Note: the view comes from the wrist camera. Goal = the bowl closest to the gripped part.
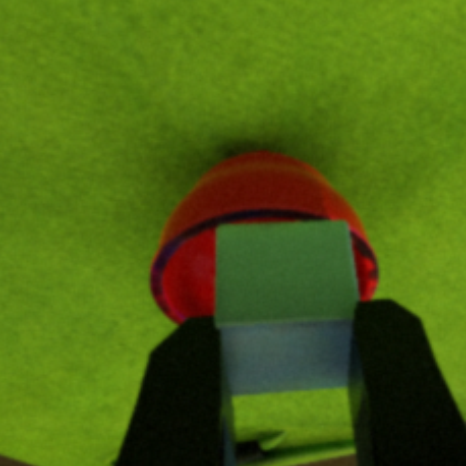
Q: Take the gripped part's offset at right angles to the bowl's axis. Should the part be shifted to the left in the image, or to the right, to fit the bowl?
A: It should be shifted to the left.
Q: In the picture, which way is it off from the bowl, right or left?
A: right
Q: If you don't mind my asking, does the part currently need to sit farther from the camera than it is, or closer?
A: farther
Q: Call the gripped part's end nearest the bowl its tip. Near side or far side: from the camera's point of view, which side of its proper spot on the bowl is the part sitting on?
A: Near side
